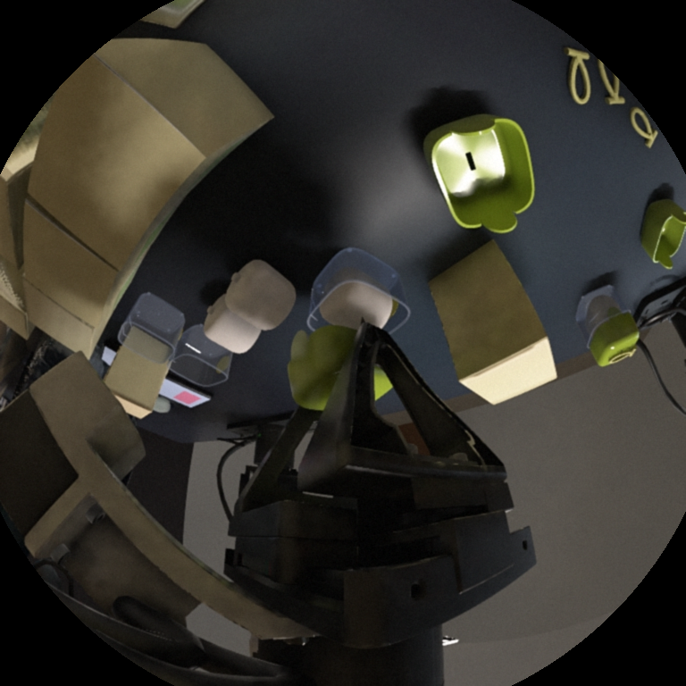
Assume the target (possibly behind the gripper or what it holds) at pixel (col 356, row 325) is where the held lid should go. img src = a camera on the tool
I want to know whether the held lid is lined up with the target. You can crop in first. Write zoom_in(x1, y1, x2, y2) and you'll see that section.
zoom_in(240, 250, 400, 410)
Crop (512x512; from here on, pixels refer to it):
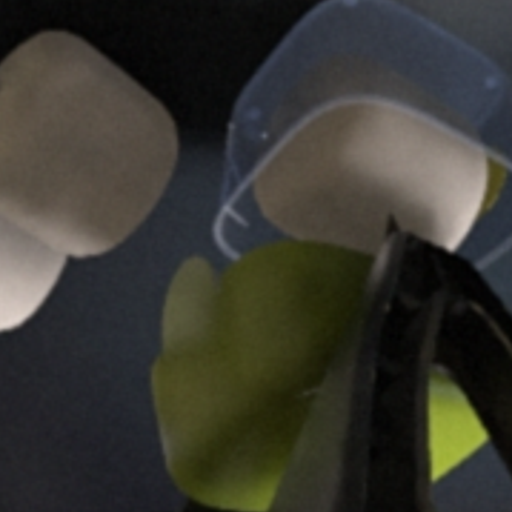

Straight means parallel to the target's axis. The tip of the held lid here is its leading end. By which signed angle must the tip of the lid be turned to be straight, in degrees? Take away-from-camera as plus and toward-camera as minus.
-3°

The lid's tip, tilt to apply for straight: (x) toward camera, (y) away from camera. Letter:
x

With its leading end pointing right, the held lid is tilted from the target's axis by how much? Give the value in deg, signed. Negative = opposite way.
-12

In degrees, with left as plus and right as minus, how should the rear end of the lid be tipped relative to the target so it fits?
+12°

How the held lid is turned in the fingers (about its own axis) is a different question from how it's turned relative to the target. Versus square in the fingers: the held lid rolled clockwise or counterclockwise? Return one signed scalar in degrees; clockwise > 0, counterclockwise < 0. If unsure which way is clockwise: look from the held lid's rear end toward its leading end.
1

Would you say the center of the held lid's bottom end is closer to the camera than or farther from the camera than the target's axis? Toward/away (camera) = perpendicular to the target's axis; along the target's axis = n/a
farther
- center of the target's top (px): (372, 241)
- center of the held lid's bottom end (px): (305, 299)
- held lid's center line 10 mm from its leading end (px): (317, 349)
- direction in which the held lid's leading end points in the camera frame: [-0.20, -0.77, 0.60]
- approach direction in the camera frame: [0.00, -0.82, 0.57]
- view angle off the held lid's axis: 53°
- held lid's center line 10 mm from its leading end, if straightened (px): (304, 352)
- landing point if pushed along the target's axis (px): (305, 263)
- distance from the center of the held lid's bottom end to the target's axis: 12 mm
